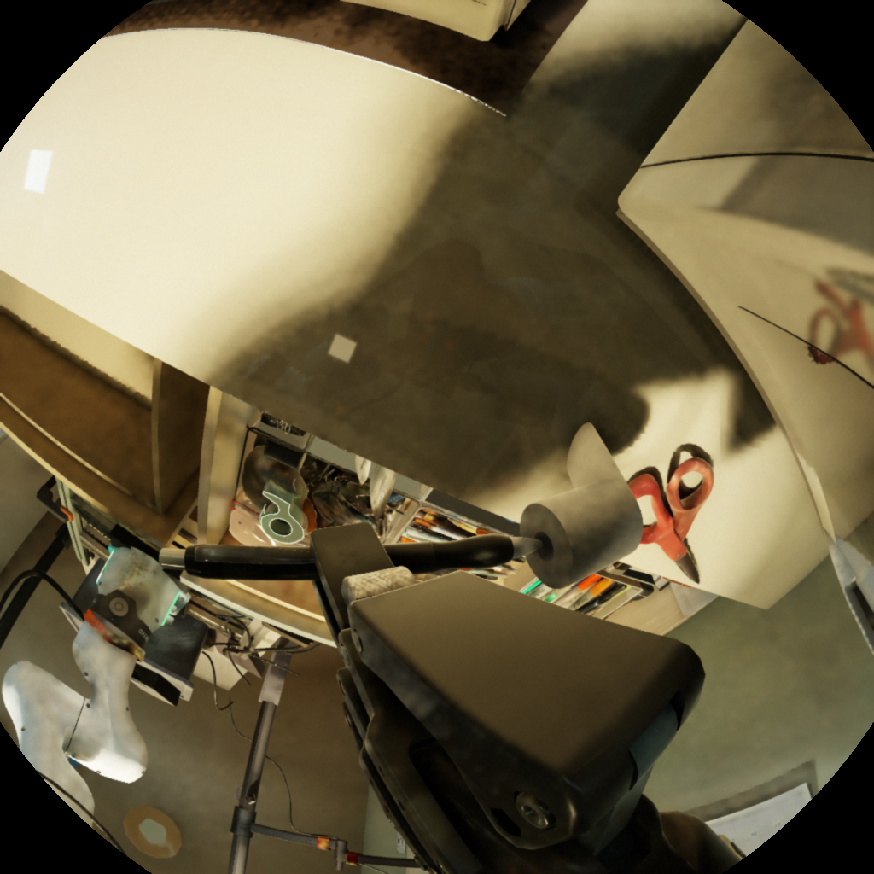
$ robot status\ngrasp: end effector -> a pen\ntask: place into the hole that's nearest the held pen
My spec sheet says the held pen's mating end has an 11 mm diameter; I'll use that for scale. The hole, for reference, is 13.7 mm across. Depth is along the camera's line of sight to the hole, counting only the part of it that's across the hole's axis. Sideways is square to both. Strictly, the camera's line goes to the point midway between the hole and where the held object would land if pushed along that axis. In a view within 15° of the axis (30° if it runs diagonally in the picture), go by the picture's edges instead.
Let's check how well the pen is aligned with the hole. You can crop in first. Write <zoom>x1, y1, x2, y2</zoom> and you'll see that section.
<zoom>440, 470, 570, 600</zoom>
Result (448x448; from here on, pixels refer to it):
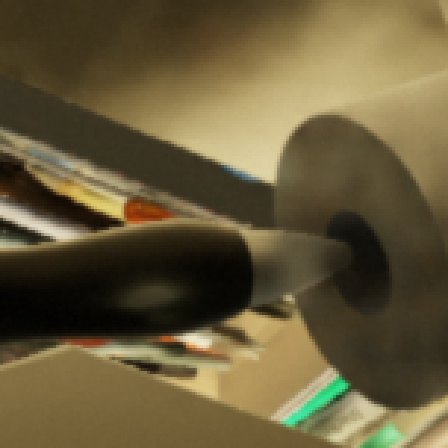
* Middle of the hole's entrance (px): (357, 264)
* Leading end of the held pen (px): (348, 253)
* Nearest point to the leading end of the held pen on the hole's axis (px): (353, 266)
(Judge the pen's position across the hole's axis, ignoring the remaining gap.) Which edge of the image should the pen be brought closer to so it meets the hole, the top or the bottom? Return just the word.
bottom
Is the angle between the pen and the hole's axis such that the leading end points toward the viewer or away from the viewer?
Away
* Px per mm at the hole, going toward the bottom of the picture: 8.2
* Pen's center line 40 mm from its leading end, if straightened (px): (40, 358)
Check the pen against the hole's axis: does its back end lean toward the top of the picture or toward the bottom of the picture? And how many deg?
Up, 9.8 deg
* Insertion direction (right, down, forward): [0.93, -0.17, 0.32]
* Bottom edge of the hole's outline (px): (376, 317)
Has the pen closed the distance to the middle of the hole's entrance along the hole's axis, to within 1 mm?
Yes
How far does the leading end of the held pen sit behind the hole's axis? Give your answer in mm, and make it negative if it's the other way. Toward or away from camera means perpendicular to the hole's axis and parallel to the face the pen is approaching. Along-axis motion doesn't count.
0
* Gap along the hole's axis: 1 mm
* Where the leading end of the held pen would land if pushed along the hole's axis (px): (352, 252)
